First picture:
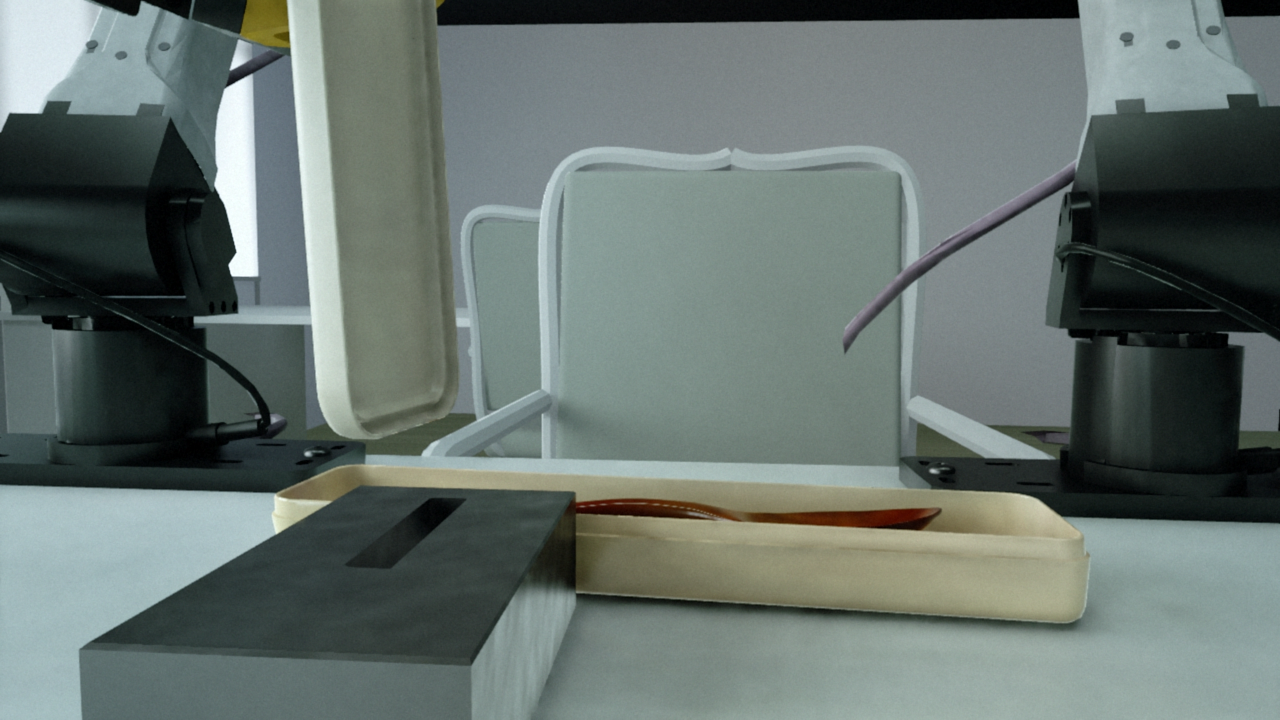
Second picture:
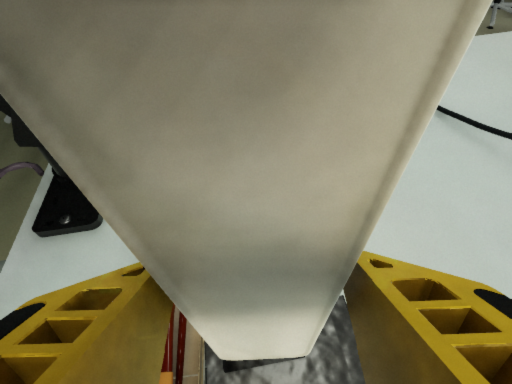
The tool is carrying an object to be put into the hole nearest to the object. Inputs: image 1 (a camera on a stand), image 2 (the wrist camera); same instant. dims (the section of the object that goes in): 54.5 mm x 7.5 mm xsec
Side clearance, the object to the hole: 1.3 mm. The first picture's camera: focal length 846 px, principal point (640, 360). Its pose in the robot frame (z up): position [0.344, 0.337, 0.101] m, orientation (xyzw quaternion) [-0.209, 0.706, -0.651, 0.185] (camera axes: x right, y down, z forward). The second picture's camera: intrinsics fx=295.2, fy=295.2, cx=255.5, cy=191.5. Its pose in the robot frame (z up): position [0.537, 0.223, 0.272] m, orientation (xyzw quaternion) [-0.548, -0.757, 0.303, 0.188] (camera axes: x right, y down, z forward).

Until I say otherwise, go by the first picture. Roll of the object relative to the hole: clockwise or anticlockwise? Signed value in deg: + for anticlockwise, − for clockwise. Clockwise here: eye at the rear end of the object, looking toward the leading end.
-7
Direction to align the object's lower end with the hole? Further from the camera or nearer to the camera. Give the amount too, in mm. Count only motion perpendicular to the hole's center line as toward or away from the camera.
Nearer, 1 mm
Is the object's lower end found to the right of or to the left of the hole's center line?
Left
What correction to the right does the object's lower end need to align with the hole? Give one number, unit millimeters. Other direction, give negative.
3
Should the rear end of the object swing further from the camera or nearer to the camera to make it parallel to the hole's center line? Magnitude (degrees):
Nearer, 2 degrees
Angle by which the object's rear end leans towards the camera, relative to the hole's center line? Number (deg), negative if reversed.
-2
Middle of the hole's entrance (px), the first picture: (413, 527)
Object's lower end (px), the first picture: (400, 427)
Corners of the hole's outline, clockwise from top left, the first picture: (341, 567), (431, 497), (468, 498), (390, 568)
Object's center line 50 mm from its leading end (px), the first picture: (385, 208)
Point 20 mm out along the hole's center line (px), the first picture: (412, 442)
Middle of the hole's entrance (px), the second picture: (264, 356)
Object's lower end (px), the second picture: (264, 352)
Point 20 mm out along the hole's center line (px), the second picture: (263, 349)
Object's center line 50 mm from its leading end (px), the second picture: (261, 333)
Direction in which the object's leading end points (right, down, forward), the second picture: [0.05, 0.62, 0.79]
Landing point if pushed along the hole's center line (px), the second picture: (265, 361)
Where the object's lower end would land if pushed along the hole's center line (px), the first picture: (401, 527)
